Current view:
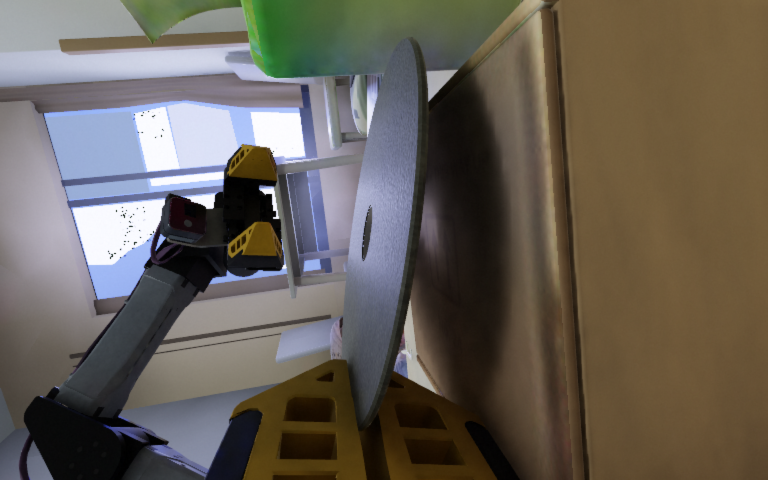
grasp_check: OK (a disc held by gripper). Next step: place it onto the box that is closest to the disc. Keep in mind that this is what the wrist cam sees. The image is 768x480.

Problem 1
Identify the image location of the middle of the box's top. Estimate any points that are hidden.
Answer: (441, 276)

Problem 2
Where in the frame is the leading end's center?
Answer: (375, 234)

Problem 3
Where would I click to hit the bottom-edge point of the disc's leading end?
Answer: (354, 414)

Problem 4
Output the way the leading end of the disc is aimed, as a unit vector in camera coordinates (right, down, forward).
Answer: [0.98, 0.13, 0.18]

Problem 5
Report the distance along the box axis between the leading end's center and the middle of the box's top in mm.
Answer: 16.1 mm

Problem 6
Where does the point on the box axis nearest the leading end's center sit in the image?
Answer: (384, 284)

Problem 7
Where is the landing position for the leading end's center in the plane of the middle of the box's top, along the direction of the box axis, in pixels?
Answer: (430, 227)

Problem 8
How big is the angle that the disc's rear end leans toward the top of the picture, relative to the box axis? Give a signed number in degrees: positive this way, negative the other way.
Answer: 14

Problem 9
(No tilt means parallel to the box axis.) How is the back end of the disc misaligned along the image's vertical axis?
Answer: Tilted up

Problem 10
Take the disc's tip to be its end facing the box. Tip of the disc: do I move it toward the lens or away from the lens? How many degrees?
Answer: Toward the lens, 3°

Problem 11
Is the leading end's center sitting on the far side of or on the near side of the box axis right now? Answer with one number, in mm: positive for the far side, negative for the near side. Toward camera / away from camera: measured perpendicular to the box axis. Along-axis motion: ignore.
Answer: 4.8

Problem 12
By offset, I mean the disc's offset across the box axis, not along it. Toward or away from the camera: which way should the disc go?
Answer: Toward the camera
